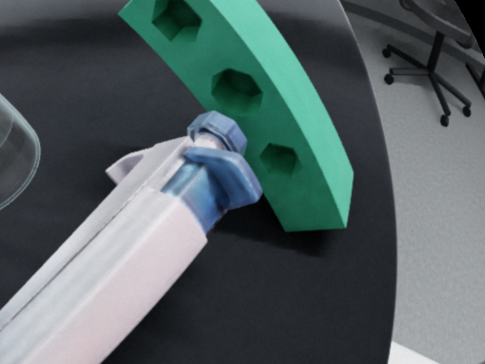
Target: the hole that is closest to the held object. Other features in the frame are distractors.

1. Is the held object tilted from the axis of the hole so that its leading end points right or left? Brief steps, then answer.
Leading end at (222, 134)
50 mm back along its center line: (122, 253)
If it were straight, that would be at (150, 263)
The difference has a component of 30.1 px left
At about 4.0 px/mm, that's 30.1 / 4.0 = 7.5 mm
Its rear end leans asin(7.5 / 50) = 9° that way, so its leading end points right
=> Right

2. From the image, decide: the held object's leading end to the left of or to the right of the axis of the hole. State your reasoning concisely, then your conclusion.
Leading end at (222, 134), hole at (236, 93)
Gap along the axis ≈ 23.5 mm
Pushed straight in, it lands at (241, 95)
Its miss has a component of 5.2 px right
Scale that way ≈ 2.86 px/mm
Offset = 5.2 / 2.86 = 1.8 mm
=> Right

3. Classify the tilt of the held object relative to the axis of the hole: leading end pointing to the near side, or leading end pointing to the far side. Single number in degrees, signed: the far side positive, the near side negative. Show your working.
If it were straight, the held object would be seen about 43° from end-on
It's seen about 52° from end-on
Its rear end leans 52 - 43 = 9° to the far side, so its leading end points to the near side
=> -9
